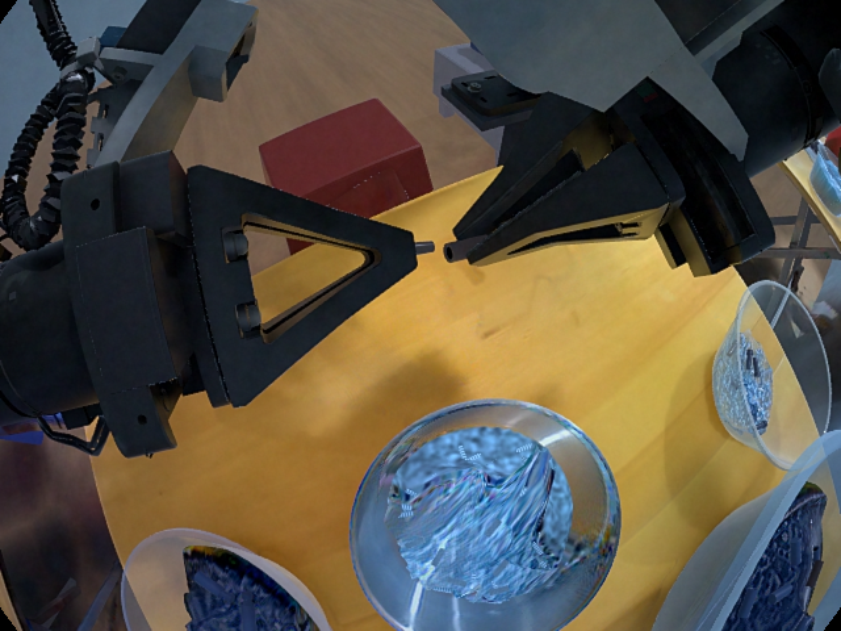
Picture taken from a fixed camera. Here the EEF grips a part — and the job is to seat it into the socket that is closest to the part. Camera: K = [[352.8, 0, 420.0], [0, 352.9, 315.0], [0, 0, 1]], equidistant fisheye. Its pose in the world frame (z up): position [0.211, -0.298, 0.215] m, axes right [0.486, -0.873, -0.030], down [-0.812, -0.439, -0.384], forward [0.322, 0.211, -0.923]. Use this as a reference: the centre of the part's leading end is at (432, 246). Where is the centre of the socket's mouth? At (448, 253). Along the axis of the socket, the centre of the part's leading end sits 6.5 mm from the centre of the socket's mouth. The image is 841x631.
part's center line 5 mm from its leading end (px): (420, 248)
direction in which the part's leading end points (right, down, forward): [0.90, -0.20, 0.38]
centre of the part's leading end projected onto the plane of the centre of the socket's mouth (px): (446, 243)
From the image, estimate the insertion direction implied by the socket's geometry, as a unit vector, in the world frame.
[0.78, -0.58, -0.25]
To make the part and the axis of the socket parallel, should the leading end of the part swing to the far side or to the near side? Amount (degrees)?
Hard to tell from this view: somewhere between 5° to the near side and 24° to the far side. I'd look again from closer, or from another side.
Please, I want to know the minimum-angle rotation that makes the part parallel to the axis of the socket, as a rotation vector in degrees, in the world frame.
[-1, -3, 4]
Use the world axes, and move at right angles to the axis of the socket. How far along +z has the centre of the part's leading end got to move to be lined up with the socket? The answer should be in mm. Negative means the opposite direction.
-2.2
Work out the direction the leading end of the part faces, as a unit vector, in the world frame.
[0.72, -0.62, -0.30]
